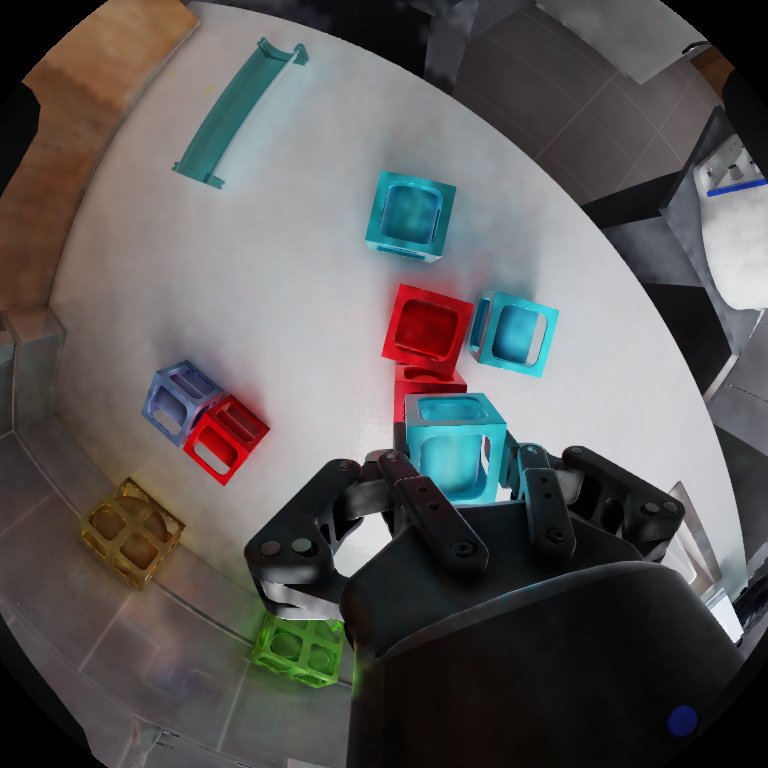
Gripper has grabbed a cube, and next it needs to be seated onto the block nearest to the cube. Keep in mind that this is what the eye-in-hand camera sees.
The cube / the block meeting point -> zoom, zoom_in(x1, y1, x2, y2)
zoom_in(350, 360, 500, 510)
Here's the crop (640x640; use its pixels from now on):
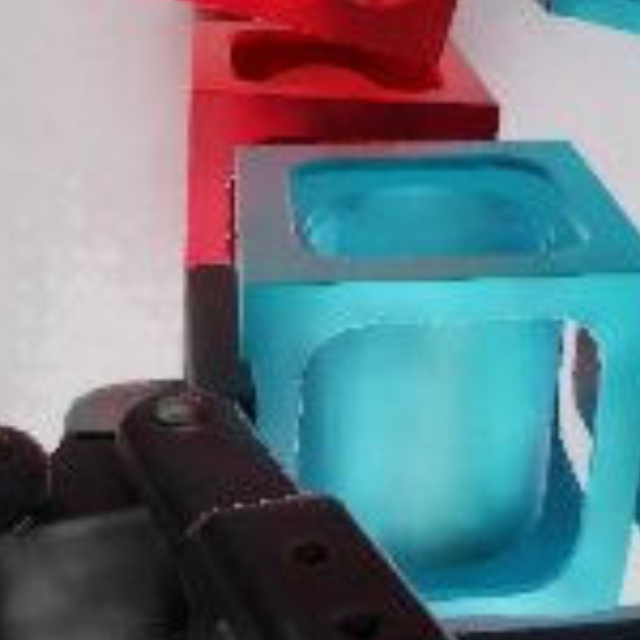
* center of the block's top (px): (338, 245)
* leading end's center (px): (398, 298)
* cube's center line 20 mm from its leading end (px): (423, 365)
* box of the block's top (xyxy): [180, 91, 503, 383]
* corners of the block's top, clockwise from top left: (188, 91), (503, 100), (472, 383), (180, 378)
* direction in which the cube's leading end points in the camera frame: [0.01, -0.28, 0.96]
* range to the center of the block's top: 20.4 cm
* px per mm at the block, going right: 6.8
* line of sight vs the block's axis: 23°
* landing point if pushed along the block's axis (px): (384, 250)

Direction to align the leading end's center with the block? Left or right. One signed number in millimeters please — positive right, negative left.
-6

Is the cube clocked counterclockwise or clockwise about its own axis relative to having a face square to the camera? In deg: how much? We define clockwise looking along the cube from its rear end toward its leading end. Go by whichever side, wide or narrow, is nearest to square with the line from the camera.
21° clockwise

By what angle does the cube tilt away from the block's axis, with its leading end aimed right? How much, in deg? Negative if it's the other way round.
-1

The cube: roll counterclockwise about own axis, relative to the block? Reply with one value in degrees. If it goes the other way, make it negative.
+2

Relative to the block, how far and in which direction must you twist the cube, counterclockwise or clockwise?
Twist it 2° clockwise.

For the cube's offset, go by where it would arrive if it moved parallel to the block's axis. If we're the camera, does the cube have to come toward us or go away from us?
toward us

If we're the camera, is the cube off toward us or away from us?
away from us
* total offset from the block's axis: 7 mm
